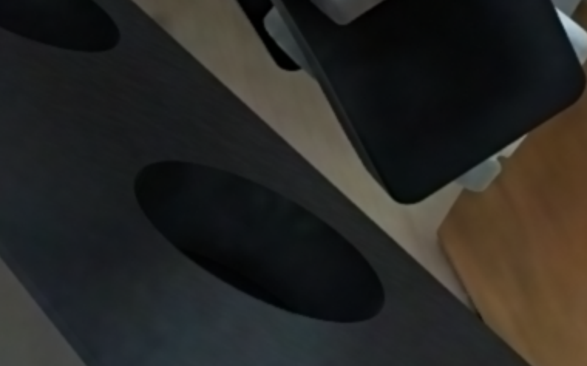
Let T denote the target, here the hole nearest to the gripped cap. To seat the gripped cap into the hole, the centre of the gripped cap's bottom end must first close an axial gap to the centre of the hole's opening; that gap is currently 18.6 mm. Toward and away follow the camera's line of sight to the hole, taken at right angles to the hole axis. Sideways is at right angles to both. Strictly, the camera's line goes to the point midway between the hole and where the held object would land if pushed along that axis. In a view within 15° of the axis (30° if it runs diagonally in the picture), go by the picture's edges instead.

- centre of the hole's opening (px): x=259, y=237
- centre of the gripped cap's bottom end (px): x=371, y=104
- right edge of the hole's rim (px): x=383, y=305
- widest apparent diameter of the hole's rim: 280 px
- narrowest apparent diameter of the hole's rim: 104 px
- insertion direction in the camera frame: [-0.38, 0.81, 0.45]
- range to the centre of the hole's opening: 17.9 cm
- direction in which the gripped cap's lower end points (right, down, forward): [-0.57, 0.75, 0.33]
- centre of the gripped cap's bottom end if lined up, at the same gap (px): x=338, y=97
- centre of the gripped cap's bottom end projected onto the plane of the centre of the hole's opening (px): x=292, y=242
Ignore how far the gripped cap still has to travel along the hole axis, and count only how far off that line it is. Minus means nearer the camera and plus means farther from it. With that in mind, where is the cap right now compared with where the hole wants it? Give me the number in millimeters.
+3.5 mm
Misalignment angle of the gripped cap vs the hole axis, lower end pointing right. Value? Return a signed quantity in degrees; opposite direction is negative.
-10
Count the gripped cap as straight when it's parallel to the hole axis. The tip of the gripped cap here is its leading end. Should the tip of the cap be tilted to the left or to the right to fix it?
The tip should be tilted to the right.
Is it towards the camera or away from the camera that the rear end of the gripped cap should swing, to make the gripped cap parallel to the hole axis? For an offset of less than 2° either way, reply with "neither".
towards
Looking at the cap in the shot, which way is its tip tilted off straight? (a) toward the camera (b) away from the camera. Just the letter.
a
